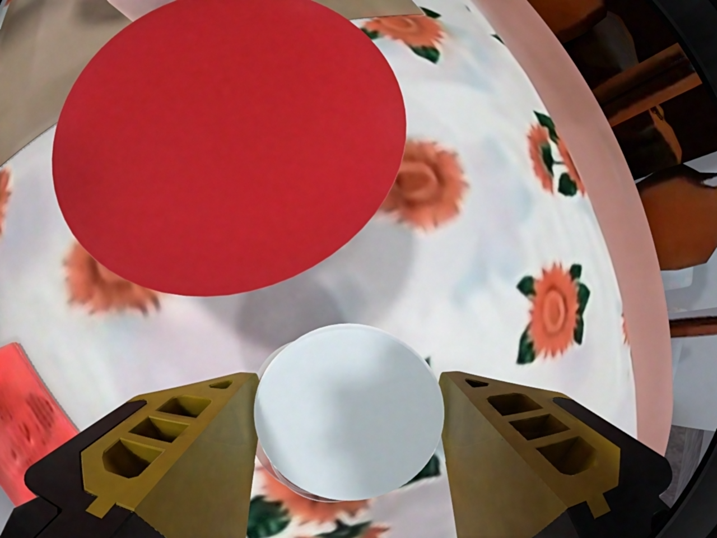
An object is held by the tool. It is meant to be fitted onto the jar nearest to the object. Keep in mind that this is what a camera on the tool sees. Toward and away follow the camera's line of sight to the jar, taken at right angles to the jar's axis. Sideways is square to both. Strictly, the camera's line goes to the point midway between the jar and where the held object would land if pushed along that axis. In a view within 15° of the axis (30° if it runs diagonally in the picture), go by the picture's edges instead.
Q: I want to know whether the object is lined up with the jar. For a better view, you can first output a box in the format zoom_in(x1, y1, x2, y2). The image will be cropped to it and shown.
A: zoom_in(90, 128, 500, 538)
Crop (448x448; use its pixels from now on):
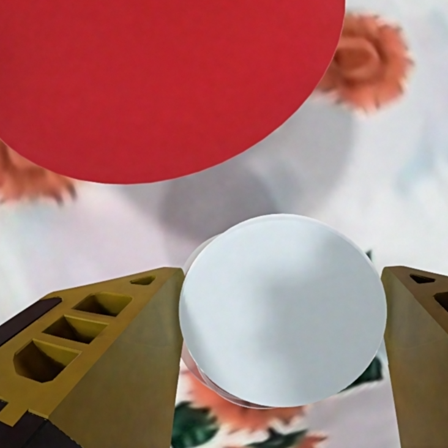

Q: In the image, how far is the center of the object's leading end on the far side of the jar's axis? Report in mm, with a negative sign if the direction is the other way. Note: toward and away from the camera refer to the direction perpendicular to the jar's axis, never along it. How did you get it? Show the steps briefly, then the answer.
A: Leading end at (282, 309), jar at (274, 347)
Gap along the axis ≈ 8.0 mm
Pushed straight on, it lands at (276, 301)
Its miss has a component of 37.4 px to the near side
Scale that way ≈ 2.8 px/mm
Offset = 37.4 / 2.8 = 13.4 mm
Answer: -13.4

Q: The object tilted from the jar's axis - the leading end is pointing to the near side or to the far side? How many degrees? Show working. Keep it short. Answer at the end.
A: Leading end at (282, 309)
10 mm back along its center line: (282, 320)
If it were straight, that would be at (292, 320)
The difference has a component of 5.1 px to the near side
At about 3.35 px/mm, that's 5.1 / 3.35 = 1.5 mm
Its rear end leans asin(1.5 / 10) = 9° that way, so its leading end points to the far side
Answer: Far side, 9 degrees

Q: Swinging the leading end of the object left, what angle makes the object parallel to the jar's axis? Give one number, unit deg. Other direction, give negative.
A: 12

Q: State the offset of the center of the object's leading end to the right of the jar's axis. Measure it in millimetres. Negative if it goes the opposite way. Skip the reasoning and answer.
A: 9.0
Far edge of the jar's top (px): (311, 396)
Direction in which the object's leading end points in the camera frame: [-0.03, 0.14, 0.99]
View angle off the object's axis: 18 degrees
